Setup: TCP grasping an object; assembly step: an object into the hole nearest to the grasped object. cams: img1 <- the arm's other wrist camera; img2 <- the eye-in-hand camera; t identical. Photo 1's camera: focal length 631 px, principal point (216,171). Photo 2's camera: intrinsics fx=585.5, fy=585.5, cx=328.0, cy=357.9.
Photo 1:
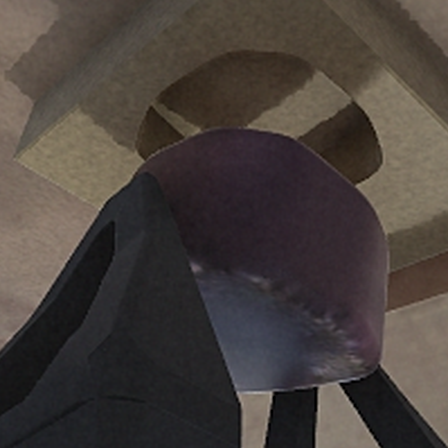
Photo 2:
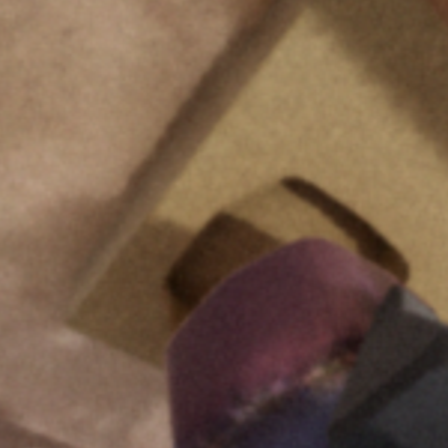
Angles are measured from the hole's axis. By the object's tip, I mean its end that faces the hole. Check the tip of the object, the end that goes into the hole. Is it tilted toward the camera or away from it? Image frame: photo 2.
Toward the camera
